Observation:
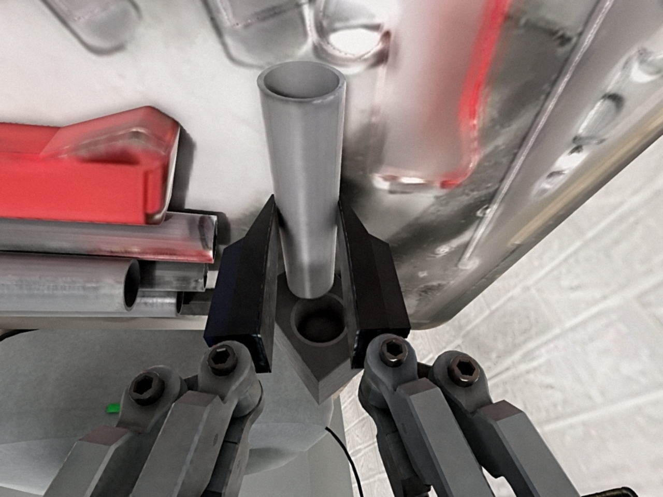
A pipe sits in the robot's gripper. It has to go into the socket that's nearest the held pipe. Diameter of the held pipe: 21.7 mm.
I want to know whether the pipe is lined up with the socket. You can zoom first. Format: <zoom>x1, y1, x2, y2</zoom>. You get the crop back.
<zoom>200, 90, 530, 420</zoom>
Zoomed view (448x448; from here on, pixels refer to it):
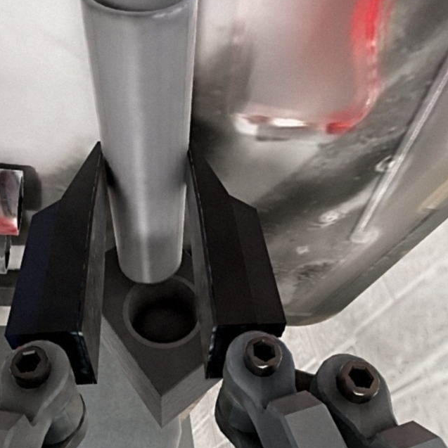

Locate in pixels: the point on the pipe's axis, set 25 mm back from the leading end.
(148, 212)

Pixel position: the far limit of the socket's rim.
(162, 277)

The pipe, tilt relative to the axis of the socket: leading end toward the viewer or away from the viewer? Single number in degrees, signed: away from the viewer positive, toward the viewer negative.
1

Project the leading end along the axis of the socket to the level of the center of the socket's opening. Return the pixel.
(151, 279)

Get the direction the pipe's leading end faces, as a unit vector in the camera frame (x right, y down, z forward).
[-0.03, 0.61, 0.79]

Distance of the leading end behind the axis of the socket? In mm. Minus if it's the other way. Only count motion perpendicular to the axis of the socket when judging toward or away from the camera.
12

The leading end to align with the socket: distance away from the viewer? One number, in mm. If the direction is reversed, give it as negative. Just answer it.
-12

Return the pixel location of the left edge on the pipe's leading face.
(118, 257)

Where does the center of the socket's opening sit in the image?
(163, 308)

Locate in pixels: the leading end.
(150, 257)

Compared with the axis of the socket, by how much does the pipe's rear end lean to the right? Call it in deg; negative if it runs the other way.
0

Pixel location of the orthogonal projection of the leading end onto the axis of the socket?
(164, 287)
